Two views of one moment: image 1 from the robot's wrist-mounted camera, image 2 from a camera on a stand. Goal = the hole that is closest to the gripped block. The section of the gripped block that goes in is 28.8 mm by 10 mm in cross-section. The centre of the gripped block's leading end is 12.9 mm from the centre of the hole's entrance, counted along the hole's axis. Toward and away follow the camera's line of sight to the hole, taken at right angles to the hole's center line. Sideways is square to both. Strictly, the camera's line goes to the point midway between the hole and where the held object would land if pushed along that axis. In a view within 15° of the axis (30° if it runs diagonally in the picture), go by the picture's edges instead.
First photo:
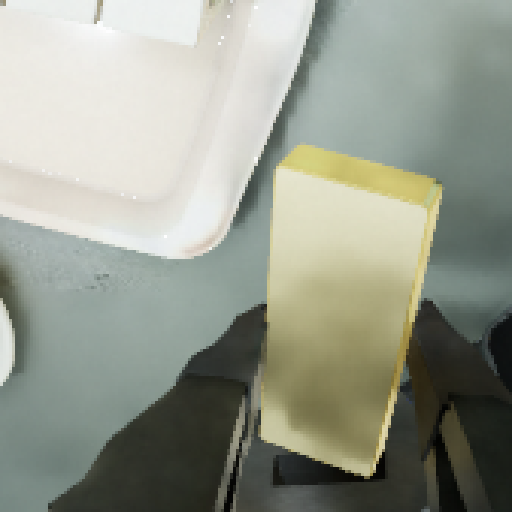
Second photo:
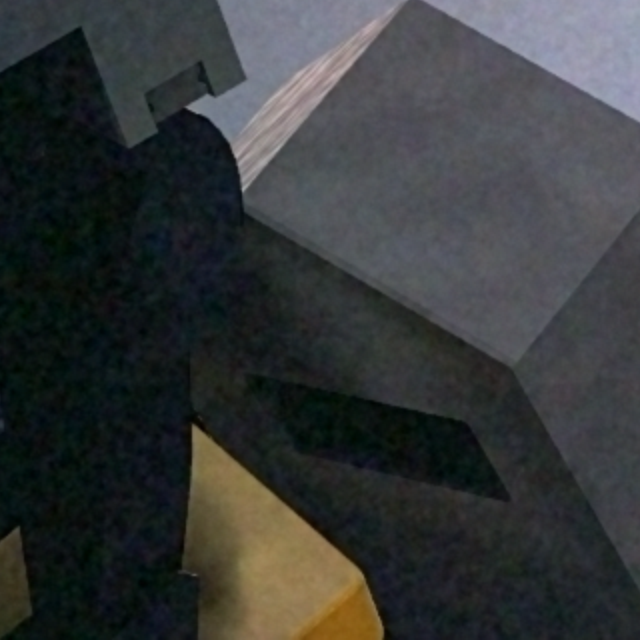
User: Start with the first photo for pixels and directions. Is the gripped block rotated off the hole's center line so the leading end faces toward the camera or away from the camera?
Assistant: Away
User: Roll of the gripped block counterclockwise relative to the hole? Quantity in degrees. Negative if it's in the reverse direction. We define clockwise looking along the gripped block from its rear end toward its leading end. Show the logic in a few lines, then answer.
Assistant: Across its leading end, its midline runs from (267,424) to (376,463)
Matched to the hole, that would run from (262,439) to (379,449)
So it's rolled about 19° clockwise
=> -19
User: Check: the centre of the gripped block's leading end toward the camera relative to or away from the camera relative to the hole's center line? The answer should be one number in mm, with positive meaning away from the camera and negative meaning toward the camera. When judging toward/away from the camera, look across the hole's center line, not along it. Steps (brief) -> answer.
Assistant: The first photo: leading end at (321,444), hole at (328,467)
The second photo: leading end at (279,516), hole at (375,436)
Let g be the gap along the axis, d the offset away from the first photo's camera, and s the offset to the right in the first photo
s ≈ -0.3 mm
In the first photo it looks 6.0 mm out along the axis: 0.62 g + 0.78 d = 6.0
In the second photo it looks 11.1 mm out along the axis: 0.91 g + 0.19 d + 0.37 s = 11.1
Solving: g = 12.8 mm, d = -2.5 mm
=> -2.5
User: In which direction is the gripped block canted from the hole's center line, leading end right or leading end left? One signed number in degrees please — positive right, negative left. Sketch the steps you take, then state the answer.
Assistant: Leading end at (321,444)
50 mm back along its center line: (343,291)
If it were straight, that would be at (280,287)
The difference has a component of 59.4 px right
At about 5.02 px/mm, that's 59.4 / 5.02 = 11.8 mm
Its rear end leans asin(11.8 / 50) = 14° that way, so its leading end points left
=> -14
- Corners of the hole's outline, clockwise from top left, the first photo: (274,455), (385,447), (386,479), (270,486)
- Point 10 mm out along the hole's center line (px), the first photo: (322,444)
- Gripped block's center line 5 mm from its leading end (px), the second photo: (238,551)
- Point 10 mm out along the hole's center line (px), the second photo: (312,514)
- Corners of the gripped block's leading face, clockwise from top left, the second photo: (168,399), (369,575), (392,635), (193,460)
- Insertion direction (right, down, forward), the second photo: [0.55, -0.68, 0.48]
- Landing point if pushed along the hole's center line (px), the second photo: (361,416)
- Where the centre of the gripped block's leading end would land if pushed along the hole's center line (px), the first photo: (329,475)
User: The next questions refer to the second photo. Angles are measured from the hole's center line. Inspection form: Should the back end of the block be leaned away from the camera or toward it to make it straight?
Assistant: The back end should be leaned 10° toward the camera.
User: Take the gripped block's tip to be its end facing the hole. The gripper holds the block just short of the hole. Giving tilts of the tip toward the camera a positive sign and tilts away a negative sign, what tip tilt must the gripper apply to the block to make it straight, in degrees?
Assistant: -10°
